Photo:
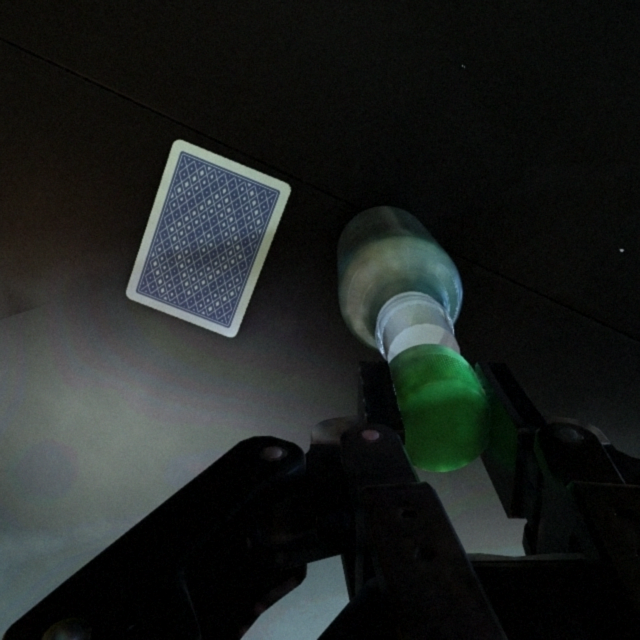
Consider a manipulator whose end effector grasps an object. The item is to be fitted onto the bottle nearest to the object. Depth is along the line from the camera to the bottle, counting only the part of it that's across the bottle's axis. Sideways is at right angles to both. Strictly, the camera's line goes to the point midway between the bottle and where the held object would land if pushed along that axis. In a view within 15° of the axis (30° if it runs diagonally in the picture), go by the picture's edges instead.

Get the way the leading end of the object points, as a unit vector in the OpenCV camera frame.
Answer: [-0.01, -0.33, 0.94]
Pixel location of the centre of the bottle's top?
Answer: (423, 358)
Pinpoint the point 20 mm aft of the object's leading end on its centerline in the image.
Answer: (439, 422)
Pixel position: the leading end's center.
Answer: (426, 386)
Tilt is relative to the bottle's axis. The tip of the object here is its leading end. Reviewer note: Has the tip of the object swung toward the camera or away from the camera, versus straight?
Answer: The tip has swung 2.7° toward the camera.
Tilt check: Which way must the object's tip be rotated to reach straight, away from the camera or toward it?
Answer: The tip must be rotated 2.7° away from the camera.
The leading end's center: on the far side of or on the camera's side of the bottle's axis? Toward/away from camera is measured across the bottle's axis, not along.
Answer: Far side
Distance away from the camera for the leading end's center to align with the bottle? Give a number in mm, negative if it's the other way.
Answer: -2
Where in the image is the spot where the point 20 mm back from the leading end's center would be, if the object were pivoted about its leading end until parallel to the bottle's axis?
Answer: (437, 419)
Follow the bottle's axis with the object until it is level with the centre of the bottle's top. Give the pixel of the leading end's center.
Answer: (420, 367)
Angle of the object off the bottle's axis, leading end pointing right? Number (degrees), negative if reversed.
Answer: -0.7
